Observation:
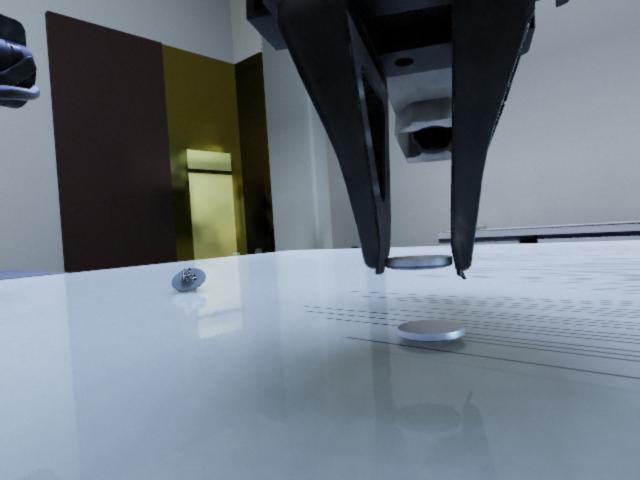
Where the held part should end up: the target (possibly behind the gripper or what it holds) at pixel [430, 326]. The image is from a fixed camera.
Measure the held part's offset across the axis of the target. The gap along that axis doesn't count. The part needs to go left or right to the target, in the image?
Right
